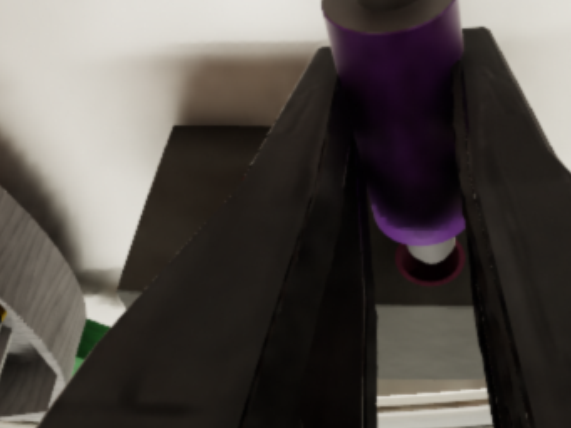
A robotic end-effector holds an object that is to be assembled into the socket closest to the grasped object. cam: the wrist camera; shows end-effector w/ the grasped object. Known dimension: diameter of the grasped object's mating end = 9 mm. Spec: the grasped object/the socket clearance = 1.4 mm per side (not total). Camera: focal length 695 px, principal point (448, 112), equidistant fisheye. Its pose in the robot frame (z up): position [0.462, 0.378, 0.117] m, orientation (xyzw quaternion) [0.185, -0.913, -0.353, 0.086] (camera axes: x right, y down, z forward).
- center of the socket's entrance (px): (430, 257)
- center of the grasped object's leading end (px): (432, 250)
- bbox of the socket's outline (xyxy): [400, 233, 459, 281]
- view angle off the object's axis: 35 degrees
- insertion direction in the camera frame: [-0.03, 0.74, 0.68]
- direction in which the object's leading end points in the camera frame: [0.08, 0.72, 0.69]
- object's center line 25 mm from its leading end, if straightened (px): (435, 159)
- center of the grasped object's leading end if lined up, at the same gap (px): (430, 238)
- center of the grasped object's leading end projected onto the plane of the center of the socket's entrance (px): (432, 268)
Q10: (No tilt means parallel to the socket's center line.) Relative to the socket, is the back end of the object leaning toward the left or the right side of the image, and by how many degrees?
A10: Toward the left side, 6 degrees
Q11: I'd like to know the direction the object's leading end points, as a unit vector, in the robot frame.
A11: [-0.47, 0.88, -0.02]
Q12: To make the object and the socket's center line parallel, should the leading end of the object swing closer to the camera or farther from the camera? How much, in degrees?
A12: 1 degree closer
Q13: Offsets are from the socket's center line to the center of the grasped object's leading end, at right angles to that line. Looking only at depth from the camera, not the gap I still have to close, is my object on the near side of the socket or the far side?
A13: It's on the near side.
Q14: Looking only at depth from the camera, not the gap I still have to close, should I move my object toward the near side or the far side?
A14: Toward the far side.
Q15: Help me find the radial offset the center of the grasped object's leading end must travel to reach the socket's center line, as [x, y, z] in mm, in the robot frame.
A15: [0.4, 0.2, -2.8]
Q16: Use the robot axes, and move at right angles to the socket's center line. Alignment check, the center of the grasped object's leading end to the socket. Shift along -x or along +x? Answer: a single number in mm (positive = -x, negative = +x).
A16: -0.4
